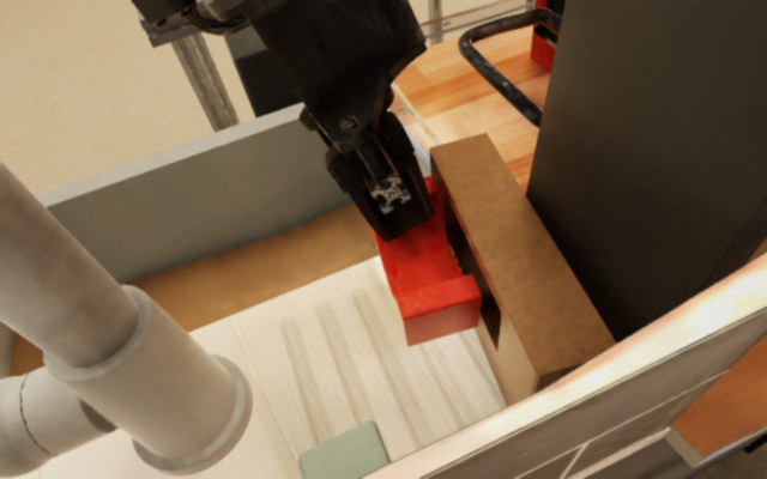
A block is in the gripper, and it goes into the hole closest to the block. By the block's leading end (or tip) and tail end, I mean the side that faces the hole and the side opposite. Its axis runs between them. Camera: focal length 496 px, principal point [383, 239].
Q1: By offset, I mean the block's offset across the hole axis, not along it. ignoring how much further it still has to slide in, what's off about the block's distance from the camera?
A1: it's too far
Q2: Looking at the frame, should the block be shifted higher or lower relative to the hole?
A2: Lower
